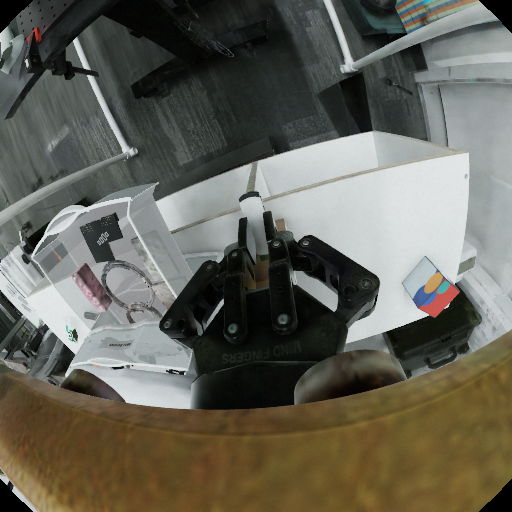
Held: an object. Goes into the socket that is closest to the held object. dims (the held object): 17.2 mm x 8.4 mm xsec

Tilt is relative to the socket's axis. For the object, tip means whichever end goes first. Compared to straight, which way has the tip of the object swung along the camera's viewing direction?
Toward the camera
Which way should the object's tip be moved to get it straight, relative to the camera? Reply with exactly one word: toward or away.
away
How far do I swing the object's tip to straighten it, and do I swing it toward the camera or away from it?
7°, away from the camera
